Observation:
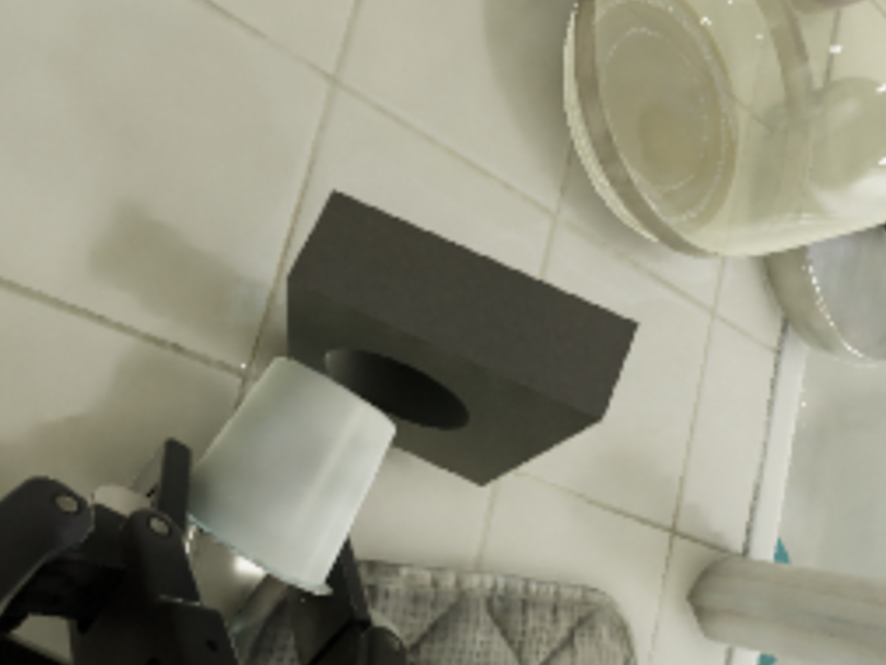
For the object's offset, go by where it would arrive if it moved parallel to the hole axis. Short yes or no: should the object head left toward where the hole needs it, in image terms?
No
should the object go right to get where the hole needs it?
yes
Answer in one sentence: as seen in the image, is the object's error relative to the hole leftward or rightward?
Its error is leftward.
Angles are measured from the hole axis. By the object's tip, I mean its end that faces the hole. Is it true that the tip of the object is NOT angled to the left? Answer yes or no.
yes
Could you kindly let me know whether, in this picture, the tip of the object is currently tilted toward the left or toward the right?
The tip is tilted toward the right.
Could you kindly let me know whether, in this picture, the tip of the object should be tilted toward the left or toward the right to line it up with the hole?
The tip should be tilted toward the left.
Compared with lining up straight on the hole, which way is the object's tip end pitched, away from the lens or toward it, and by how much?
Toward the lens, 11°
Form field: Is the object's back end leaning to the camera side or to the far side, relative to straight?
The back end leans 11° to the far side.
